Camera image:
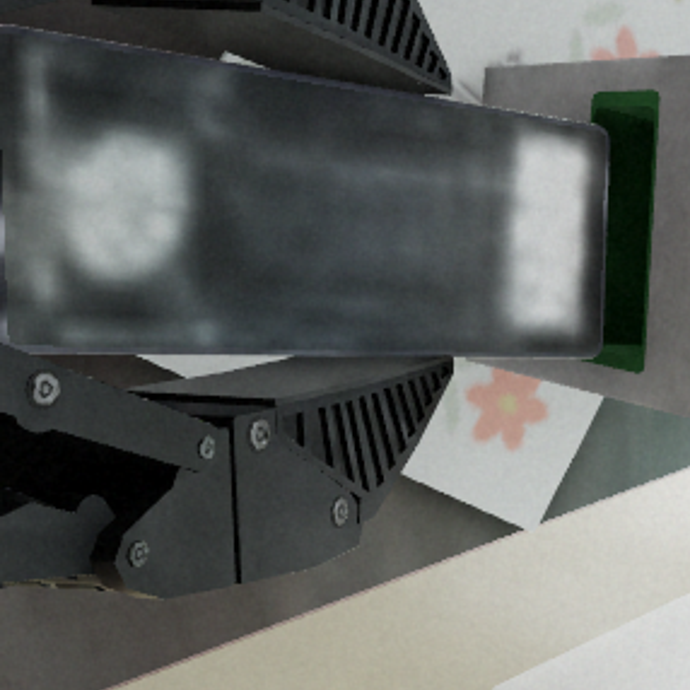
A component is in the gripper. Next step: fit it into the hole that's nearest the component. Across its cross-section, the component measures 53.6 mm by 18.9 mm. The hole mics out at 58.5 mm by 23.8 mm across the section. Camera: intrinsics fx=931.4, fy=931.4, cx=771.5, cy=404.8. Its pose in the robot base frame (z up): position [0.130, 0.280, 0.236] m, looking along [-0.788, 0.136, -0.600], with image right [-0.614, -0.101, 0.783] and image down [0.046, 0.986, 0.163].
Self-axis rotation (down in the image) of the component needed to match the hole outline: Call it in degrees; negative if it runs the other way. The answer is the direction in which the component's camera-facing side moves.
1

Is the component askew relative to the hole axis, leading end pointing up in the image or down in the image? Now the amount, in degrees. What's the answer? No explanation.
up, 2 degrees

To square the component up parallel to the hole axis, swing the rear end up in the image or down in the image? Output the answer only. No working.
up

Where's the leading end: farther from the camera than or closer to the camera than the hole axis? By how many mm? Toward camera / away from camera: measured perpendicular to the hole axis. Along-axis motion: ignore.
farther, 3 mm

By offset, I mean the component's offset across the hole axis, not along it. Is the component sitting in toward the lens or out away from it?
out

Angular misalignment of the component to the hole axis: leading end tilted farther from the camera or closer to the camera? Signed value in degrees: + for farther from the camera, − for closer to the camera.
-16

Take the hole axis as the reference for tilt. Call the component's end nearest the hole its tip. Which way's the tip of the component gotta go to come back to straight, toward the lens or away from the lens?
Away

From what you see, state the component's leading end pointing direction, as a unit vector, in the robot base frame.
[-0.96, -0.02, 0.27]

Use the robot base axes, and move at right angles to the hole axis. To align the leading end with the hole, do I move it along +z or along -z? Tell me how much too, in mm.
+z, 4 mm

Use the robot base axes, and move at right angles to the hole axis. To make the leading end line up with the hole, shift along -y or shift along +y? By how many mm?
-y, 3 mm

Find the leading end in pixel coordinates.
(593, 243)

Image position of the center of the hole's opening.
(617, 231)

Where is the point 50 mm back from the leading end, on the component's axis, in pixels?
(372, 224)

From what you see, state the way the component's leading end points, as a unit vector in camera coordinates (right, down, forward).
[0.80, -0.02, 0.59]

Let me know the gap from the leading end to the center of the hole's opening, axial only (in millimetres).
4 mm

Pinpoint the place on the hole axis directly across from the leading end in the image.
(604, 229)

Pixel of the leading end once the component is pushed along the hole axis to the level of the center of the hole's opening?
(606, 245)
